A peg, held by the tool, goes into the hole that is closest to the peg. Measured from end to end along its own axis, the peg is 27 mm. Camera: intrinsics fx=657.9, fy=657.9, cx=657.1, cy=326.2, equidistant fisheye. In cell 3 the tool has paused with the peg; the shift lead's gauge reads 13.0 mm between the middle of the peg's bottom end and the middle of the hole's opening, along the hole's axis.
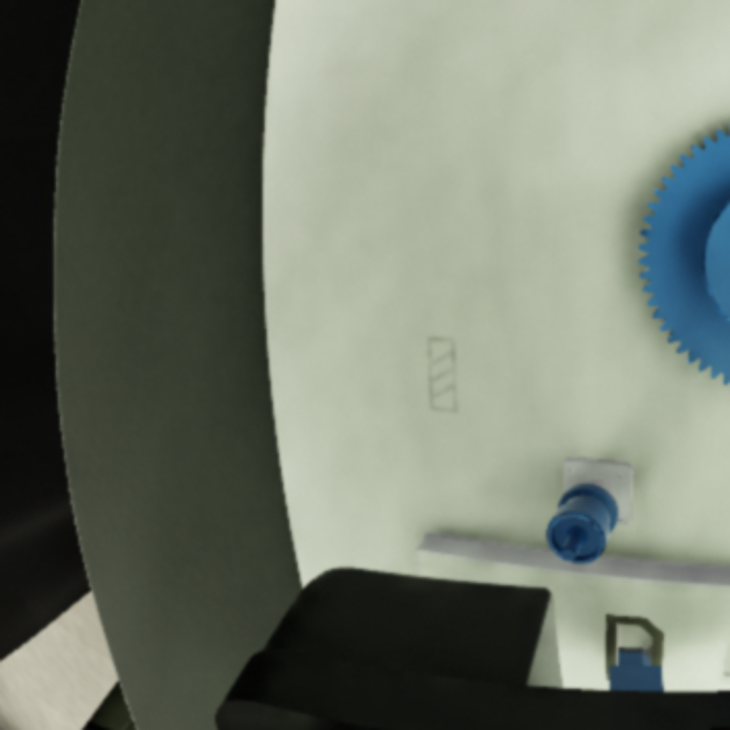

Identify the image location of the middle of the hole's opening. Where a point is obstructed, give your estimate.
(633, 651)
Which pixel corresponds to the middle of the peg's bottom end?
(633, 672)
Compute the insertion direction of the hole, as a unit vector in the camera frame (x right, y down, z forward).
[0.10, -0.18, 0.98]
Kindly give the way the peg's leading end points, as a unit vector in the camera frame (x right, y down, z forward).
[-0.04, -0.15, 0.99]
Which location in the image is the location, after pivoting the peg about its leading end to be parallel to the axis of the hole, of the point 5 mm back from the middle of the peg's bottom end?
(631, 684)
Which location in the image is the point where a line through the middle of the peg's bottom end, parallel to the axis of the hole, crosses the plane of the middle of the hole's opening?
(639, 643)
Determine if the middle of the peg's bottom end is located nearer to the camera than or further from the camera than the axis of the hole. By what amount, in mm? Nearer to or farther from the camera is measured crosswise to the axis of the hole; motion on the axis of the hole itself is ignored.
Nearer, 3 mm
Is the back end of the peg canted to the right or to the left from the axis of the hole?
Right
